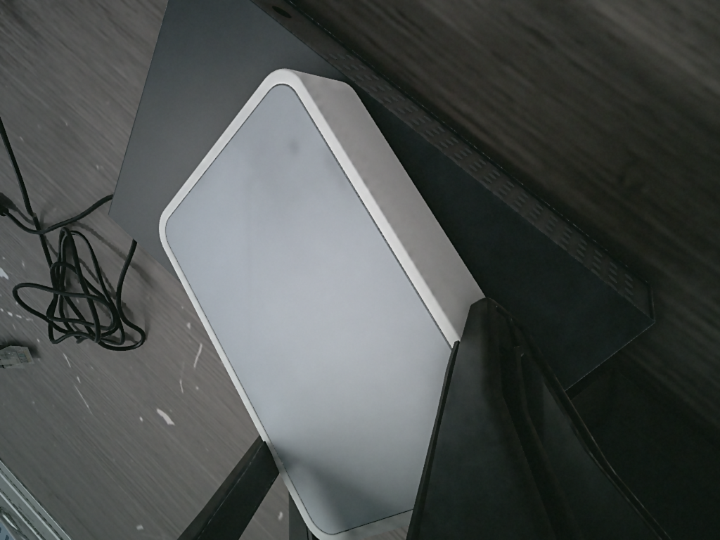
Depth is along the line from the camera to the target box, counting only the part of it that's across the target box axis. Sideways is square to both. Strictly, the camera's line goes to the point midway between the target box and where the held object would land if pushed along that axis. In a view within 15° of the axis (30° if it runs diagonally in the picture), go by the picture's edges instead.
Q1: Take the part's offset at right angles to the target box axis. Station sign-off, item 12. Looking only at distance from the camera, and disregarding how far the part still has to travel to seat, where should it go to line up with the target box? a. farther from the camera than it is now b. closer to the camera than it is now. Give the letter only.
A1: a
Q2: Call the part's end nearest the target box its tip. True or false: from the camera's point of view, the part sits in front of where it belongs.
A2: True
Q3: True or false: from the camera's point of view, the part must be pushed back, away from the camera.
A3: True
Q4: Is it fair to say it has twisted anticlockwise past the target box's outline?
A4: No
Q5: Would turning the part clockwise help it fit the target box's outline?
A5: No.
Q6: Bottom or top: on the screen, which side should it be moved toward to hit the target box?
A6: top
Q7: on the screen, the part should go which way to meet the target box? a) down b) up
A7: b
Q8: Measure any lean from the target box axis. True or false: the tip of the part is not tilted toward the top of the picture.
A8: True
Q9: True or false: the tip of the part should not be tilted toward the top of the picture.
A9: False
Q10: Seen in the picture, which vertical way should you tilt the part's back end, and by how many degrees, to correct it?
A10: Down, 12°
